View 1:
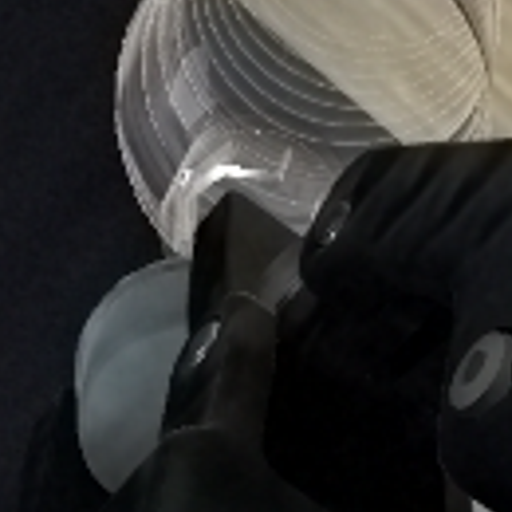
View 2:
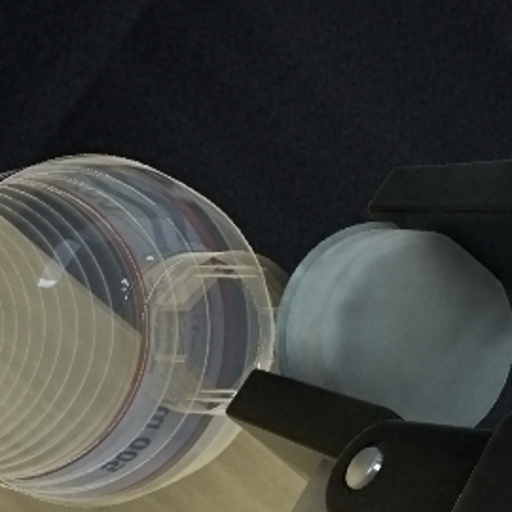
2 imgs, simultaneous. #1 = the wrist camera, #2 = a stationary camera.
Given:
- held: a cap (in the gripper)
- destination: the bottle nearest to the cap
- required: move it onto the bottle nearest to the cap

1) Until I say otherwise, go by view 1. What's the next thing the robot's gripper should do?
Tilt the cap's tail end 10 deg left and 7 deg to the far side, pivoting on its leading end. Then push it straight on.
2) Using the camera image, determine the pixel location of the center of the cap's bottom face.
[197, 370]
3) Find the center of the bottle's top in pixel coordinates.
[246, 237]
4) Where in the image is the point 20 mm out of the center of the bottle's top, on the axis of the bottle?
[216, 310]
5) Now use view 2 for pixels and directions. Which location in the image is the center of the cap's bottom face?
[378, 335]
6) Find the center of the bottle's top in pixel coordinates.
[241, 334]
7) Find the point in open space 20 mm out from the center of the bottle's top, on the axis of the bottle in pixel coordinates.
[320, 335]
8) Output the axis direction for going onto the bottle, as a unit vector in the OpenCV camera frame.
[-0.58, -0.01, 0.81]
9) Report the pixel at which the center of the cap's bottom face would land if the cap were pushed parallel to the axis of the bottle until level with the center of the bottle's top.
[238, 332]
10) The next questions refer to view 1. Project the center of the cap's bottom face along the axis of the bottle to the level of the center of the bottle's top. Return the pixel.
[249, 239]
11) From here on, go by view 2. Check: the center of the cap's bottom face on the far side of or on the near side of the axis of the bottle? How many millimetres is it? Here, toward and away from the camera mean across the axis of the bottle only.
0.5 mm to the near side
